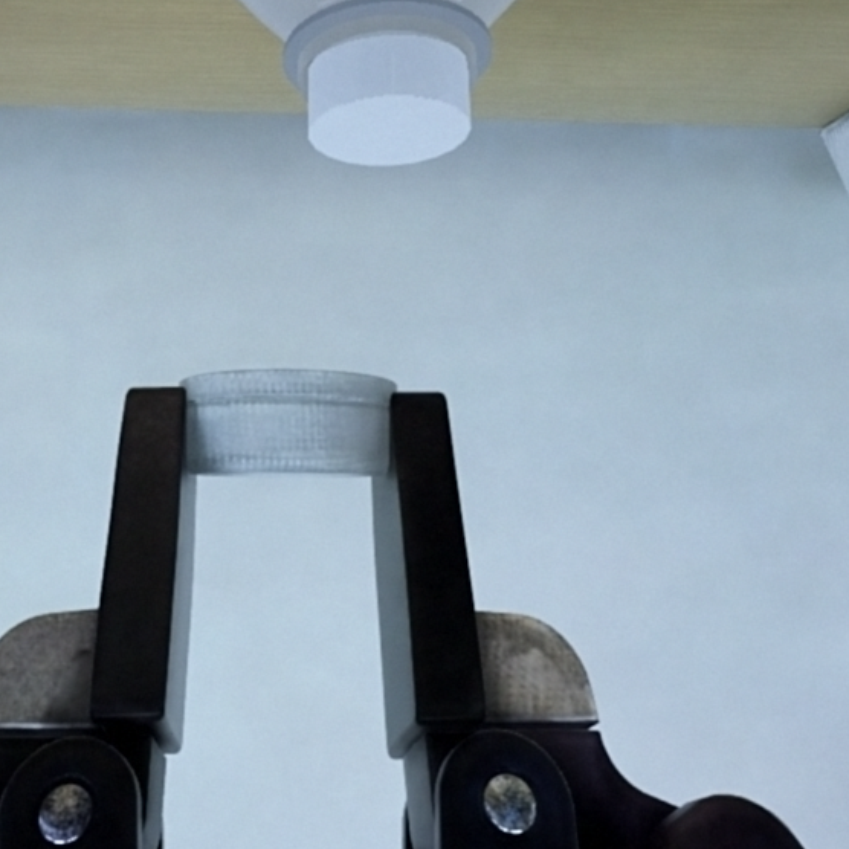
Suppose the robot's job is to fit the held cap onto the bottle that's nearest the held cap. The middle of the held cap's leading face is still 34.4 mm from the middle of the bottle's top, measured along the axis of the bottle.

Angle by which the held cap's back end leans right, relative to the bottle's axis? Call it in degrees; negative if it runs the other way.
-1
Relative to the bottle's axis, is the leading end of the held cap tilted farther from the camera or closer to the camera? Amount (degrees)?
1 degree closer
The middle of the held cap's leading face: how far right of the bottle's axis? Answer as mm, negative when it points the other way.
-14.0
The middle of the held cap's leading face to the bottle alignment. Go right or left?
right
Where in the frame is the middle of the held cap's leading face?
[288, 384]
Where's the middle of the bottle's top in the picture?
[388, 134]
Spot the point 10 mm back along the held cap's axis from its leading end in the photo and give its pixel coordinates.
[287, 463]
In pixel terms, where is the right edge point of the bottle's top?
[470, 132]
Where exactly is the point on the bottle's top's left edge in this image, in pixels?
[307, 136]
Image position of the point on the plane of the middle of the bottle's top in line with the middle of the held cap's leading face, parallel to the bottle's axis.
[287, 138]
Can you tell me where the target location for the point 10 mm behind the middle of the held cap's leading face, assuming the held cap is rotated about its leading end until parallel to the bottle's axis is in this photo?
[288, 463]
